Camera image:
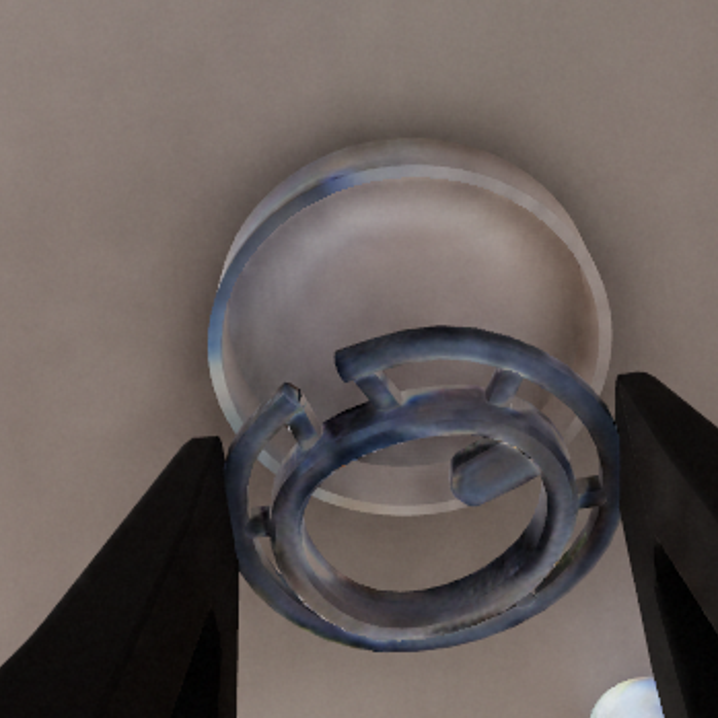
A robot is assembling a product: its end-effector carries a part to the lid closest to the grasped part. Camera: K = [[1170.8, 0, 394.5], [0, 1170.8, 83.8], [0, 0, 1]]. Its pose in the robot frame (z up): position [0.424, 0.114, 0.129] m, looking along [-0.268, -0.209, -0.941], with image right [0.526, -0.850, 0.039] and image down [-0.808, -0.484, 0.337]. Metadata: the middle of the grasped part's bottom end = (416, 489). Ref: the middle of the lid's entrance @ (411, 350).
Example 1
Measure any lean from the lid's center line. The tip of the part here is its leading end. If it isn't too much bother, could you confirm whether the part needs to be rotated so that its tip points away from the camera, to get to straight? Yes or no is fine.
Yes

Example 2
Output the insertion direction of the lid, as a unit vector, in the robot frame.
[0.00, 0.00, -1.00]

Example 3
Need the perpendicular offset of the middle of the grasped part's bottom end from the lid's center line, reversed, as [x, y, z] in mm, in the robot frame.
[-1.1, -1.7, 0.0]

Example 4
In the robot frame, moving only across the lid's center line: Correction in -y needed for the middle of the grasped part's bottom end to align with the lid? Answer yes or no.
Yes

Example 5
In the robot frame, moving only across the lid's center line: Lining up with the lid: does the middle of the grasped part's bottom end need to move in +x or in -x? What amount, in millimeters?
-x, 1 mm

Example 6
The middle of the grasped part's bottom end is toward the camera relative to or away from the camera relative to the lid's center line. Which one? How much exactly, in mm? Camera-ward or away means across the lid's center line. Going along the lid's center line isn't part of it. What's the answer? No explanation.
Toward, 2 mm

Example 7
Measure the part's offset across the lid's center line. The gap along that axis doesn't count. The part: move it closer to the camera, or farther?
Farther

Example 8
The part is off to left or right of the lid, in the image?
Left

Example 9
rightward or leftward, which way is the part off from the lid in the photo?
leftward

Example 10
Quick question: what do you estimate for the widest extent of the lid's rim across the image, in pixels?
379 px

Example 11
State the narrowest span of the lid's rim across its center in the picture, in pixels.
325 px

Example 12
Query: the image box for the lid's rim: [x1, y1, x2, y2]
[221, 178, 599, 505]

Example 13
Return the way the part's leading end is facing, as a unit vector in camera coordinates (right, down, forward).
[-0.05, -0.44, 0.90]

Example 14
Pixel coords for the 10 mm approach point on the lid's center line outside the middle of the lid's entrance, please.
(415, 400)

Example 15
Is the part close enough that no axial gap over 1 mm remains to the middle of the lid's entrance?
No

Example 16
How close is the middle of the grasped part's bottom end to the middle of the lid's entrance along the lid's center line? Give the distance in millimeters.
27 mm

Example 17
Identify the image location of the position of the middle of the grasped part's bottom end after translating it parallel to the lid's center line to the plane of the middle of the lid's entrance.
(403, 336)
